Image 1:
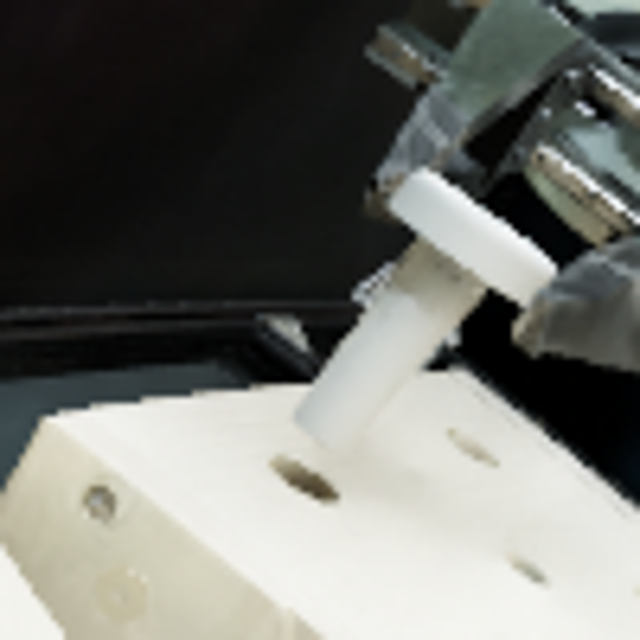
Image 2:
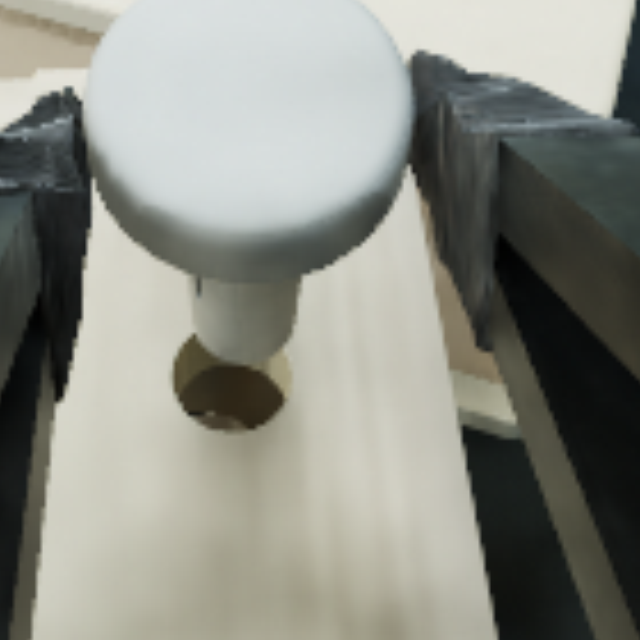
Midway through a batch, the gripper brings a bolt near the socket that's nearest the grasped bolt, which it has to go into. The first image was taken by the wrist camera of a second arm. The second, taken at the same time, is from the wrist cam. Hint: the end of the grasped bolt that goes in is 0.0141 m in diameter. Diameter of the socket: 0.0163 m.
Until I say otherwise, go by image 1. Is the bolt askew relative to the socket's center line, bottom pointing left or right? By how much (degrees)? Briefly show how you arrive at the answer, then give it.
Bottom at (318, 435)
50 mm back along its center line: (470, 240)
If it were straight, that would be at (459, 236)
The difference has a component of 11.6 px right
At about 5.25 px/mm, that's 11.6 / 5.25 = 2.2 mm
Its tail end leans asin(2.2 / 50) = 3° that way, so its bottom points left
=> 3 deg left

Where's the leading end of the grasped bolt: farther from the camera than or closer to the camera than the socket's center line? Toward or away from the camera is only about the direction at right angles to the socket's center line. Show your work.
Image 1: bottom at (318, 435), socket at (304, 479)
Image 2: bottom at (243, 315), socket at (231, 375)
Let g be the gap along the axis, d the offset away from image 1's camera, and s the offset to the right in image 1
s ≈ -2.6 mm
In image 1 it looks 9.0 mm out along the axis: 0.94 g + 0.33 d = 9.0
In image 2 it looks 7.6 mm out along the axis: 0.48 g - 0.82 d - 0.32 s = 7.6
Solving: g = 10.3 mm, d = -2.2 mm
=> closer

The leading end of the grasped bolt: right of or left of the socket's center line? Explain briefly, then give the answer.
Bottom at (318, 435), socket at (304, 479)
Gap along the axis ≈ 10.3 mm
Pushed straight in, it lands at (291, 475)
Its miss has a component of 12.8 px left
Scale that way ≈ 4.94 px/mm
Offset = 12.8 / 4.94 = 2.6 mm
=> left

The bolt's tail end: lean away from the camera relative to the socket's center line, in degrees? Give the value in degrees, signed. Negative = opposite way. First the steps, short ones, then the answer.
If it were straight, the bolt would be seen about 72° from end-on
It's seen about 79° from end-on
Its tail end leans 79 - 72 = 7° farther from the camera, so its bottom points closer to the camera
=> +7
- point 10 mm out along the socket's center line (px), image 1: (330, 441)
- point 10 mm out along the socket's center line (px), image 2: (231, 336)
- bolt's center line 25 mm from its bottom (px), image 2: (245, 227)
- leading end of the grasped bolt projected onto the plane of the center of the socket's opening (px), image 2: (243, 355)
